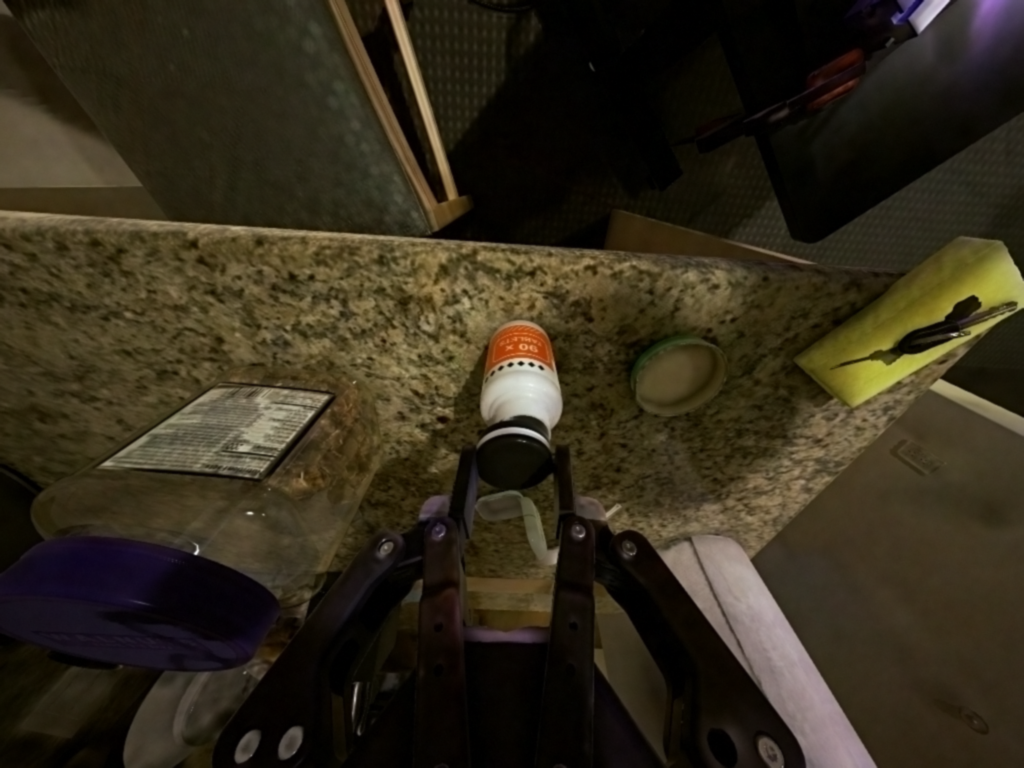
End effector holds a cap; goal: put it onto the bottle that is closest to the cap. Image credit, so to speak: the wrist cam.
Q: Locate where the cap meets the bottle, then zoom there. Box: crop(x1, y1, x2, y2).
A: crop(440, 370, 560, 490)
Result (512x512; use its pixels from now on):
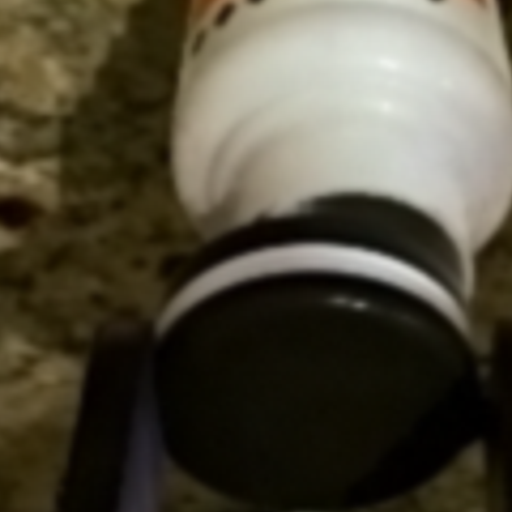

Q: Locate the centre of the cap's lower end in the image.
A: (313, 328)

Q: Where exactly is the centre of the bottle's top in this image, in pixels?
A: (349, 280)

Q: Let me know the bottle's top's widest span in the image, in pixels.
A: 248 px

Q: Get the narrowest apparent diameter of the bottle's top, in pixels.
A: 180 px

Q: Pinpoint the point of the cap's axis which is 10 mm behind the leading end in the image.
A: (313, 390)

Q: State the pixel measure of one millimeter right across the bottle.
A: 7.9

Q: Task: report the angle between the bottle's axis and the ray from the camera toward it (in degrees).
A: 44°

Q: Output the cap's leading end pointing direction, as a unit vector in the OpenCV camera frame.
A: [0.00, -0.58, 0.82]

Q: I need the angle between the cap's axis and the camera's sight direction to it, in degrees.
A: 47°

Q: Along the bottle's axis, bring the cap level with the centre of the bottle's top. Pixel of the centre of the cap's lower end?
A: (313, 310)

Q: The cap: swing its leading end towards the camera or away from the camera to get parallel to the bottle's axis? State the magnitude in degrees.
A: Away, 1°

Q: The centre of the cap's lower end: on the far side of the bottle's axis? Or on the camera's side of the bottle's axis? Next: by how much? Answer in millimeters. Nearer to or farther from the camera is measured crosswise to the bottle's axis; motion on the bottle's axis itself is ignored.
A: Far side, 5.2 mm

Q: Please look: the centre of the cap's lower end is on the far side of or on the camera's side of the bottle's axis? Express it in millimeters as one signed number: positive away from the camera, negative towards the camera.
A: 5.2
